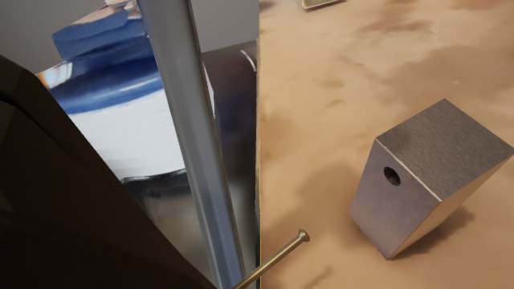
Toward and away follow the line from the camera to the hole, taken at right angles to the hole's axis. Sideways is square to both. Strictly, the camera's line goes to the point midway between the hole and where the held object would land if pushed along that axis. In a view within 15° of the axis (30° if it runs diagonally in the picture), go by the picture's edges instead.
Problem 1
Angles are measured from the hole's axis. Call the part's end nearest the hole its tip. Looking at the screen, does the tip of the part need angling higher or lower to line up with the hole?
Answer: Lower
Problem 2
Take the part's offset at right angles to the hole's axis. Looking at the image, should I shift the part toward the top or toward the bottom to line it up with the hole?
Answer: Shift it toward the top of the image.
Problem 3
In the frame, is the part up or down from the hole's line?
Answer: It's down from the line in the frame.
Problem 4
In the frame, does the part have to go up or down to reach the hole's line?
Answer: It has to go up in the frame.
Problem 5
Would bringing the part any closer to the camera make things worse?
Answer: No
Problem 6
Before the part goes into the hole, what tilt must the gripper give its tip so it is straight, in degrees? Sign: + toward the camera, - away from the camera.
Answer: -7.8°
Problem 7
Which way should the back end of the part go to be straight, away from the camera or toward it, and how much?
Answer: Toward the camera, 7.8 degrees.
